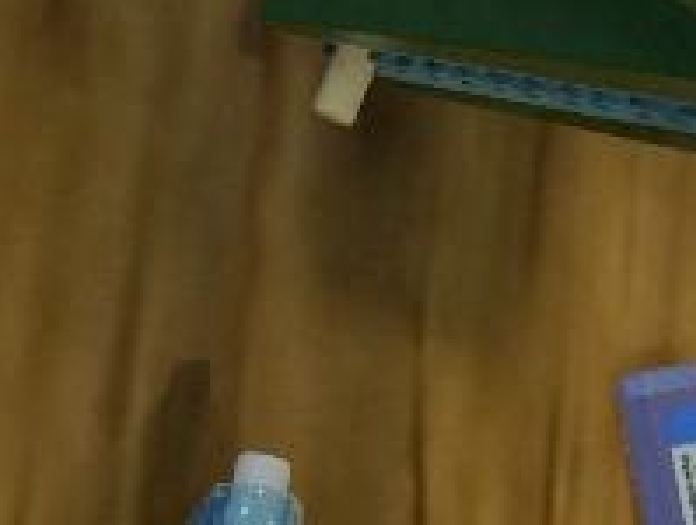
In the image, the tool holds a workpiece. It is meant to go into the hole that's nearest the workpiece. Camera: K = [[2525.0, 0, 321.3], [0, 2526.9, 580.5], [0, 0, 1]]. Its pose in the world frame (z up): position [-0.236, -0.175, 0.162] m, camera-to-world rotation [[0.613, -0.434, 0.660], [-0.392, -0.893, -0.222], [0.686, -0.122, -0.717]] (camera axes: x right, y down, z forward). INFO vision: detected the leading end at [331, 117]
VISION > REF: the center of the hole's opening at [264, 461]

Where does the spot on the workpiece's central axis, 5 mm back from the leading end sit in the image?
[354, 60]
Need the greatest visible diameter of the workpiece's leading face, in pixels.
44
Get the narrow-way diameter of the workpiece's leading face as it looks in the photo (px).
6
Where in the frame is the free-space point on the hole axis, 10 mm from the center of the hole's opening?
[287, 341]
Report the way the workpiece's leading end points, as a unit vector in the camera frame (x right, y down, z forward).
[-0.38, 0.93, 0.03]
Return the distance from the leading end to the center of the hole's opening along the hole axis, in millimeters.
30
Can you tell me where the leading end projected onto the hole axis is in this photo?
[331, 111]
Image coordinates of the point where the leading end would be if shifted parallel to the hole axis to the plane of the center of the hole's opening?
[265, 465]
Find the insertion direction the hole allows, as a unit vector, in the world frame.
[-0.66, -0.75, -0.09]
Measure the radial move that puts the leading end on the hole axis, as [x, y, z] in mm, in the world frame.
[-0.7, 0.5, 0.8]
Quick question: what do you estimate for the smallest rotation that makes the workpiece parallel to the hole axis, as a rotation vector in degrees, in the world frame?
[-13, 12, 0]
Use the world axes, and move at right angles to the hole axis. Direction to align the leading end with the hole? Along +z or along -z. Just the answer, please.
+z
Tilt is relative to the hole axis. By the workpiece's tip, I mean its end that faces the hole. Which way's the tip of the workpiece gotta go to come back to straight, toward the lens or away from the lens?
Toward
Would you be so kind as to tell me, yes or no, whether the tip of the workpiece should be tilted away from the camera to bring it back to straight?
No
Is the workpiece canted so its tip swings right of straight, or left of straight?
Left
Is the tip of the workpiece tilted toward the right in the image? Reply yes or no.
no
